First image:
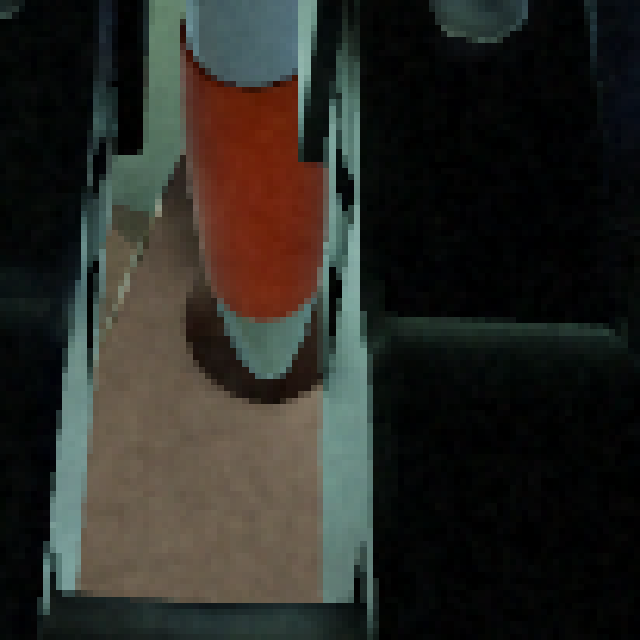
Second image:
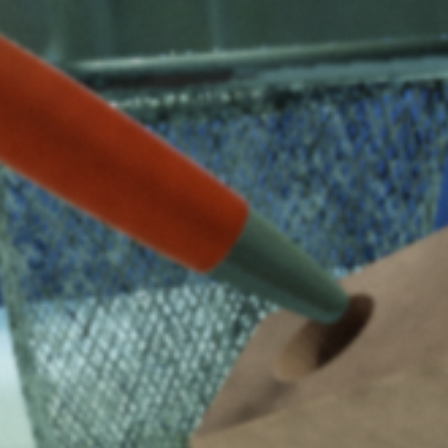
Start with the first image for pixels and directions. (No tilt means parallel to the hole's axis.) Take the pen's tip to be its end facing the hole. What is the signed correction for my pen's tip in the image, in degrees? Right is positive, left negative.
-12°
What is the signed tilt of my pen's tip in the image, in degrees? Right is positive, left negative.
12°
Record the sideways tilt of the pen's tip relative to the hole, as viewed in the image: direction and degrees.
Right, 12°
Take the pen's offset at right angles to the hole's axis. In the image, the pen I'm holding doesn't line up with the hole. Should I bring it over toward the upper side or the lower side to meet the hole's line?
upper
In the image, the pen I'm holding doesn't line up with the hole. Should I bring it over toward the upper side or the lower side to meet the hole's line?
upper
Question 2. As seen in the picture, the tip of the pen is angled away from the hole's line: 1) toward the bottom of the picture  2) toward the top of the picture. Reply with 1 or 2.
1
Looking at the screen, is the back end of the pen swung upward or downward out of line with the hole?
upward
